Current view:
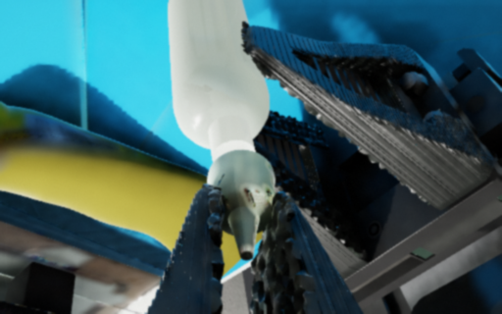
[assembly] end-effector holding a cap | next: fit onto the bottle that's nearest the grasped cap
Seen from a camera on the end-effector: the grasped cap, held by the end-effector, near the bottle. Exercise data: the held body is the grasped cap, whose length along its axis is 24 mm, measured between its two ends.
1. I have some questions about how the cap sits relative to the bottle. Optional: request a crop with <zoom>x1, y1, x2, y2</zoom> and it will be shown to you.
<zoom>180, 64, 430, 314</zoom>
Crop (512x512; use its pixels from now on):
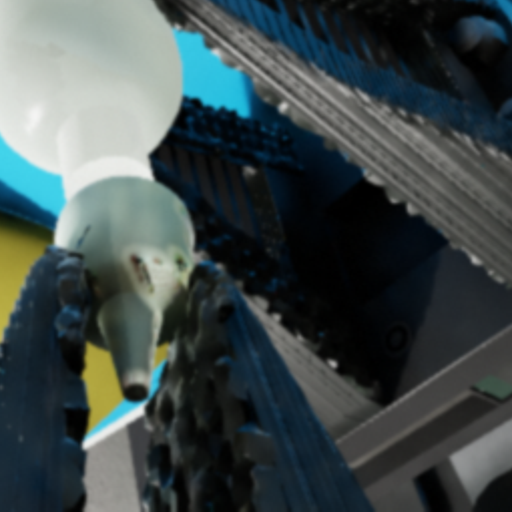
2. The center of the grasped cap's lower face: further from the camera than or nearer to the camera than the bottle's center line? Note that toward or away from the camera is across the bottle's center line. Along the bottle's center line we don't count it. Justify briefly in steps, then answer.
Leading end at (124, 233), bottle at (109, 189)
Gap along the axis ≈ 12.0 mm
Pushed straight on, it lands at (109, 156)
Its miss has a component of 31.6 px nearer to the camera
Scale that way ≈ 5.92 px/mm
Offset = 31.6 / 5.92 = 5.3 mm
Answer: Nearer
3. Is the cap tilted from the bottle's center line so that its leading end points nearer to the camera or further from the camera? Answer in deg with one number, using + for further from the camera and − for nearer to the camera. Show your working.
If it were straight, the cap would be seen about 49° from end-on
It's seen about 35° from end-on
Its back end leans 49 - 35 = 14° nearer to the camera, so its leading end points further from the camera
Answer: 14
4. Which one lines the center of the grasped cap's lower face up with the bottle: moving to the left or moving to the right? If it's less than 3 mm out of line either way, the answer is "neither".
neither
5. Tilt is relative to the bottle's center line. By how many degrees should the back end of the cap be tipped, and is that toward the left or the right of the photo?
4°, toward the right.
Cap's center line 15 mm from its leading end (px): (130, 325)
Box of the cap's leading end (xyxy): [55, 174, 192, 288]
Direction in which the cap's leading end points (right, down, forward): [-0.06, -0.54, 0.84]
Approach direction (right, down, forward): [-0.16, -0.72, 0.68]
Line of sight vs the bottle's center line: 47°
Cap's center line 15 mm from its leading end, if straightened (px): (146, 349)
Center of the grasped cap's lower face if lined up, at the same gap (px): (123, 265)
